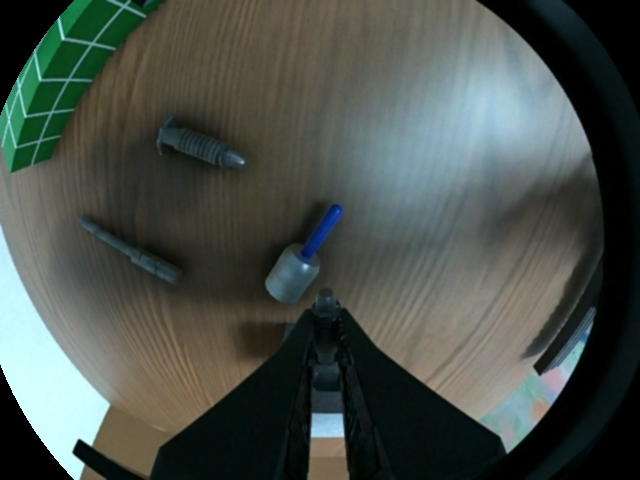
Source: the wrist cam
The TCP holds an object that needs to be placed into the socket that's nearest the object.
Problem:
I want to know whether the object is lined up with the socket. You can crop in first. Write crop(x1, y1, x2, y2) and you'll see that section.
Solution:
crop(240, 250, 420, 430)
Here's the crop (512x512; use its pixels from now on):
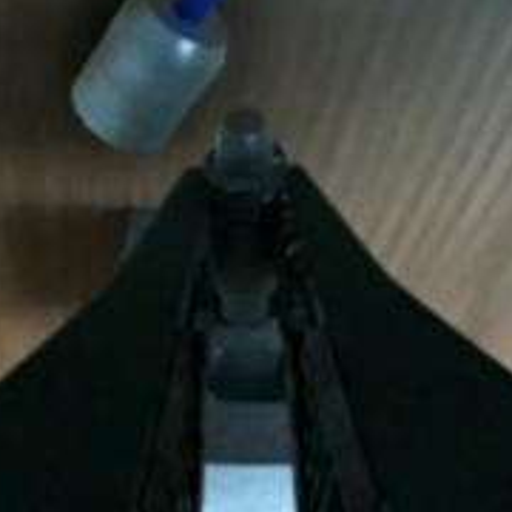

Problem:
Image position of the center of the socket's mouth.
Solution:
(252, 375)

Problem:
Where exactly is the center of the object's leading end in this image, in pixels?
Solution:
(244, 302)

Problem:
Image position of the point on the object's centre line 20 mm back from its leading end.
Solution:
(244, 240)

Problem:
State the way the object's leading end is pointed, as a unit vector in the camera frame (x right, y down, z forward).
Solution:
[0.02, 0.82, 0.56]

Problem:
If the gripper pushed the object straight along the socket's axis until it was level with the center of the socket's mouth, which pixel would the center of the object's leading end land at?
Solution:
(234, 363)

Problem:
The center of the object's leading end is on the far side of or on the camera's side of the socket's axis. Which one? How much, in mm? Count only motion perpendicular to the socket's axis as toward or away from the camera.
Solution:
2.1 mm to the far side

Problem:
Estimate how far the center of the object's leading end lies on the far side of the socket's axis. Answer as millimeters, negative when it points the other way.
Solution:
2.1

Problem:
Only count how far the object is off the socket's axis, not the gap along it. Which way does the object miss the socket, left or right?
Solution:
left

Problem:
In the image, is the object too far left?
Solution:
Yes

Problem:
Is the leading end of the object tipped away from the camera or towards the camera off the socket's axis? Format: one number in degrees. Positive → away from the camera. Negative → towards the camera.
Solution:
9

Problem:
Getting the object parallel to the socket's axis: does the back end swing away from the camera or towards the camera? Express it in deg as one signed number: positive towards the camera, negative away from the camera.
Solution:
-9

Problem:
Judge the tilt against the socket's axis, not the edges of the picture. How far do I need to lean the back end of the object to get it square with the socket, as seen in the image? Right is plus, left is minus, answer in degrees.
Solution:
4°

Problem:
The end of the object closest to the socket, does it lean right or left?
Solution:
It leans right.
